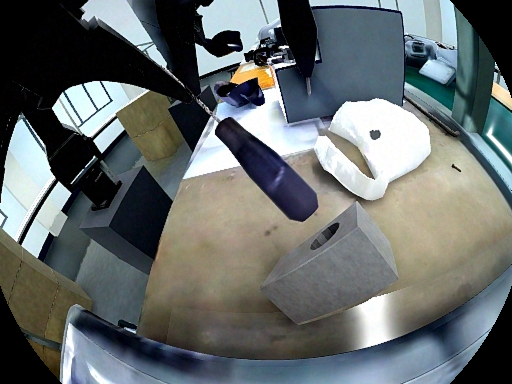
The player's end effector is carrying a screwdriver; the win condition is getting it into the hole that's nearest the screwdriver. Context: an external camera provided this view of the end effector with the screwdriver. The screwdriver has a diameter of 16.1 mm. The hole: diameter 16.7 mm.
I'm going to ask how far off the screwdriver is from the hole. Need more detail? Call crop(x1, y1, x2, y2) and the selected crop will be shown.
crop(200, 100, 380, 280)
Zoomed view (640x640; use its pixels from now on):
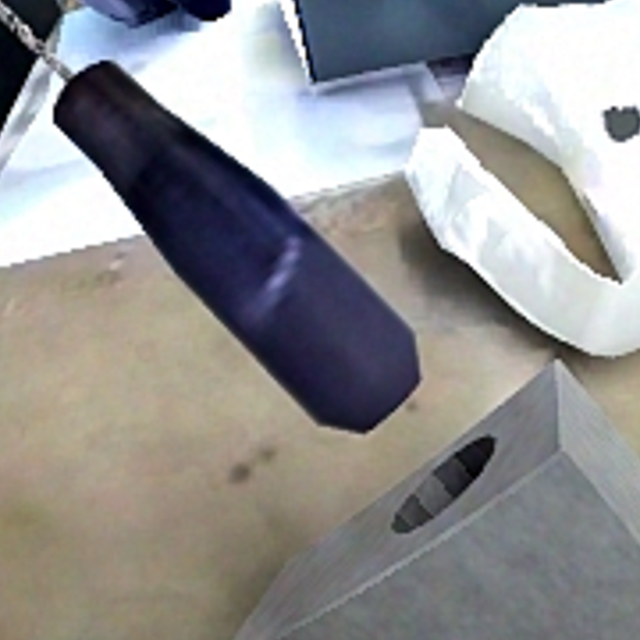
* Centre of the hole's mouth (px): x=443, y=484
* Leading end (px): x=392, y=406
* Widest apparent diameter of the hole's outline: 139 px
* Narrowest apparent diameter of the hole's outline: 37 px
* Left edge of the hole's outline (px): x=390, y=531
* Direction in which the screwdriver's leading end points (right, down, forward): [0.67, 0.72, -0.18]
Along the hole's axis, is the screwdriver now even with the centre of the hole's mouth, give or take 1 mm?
No
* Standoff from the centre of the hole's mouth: 11.1 mm
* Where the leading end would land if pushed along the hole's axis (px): x=453, y=474
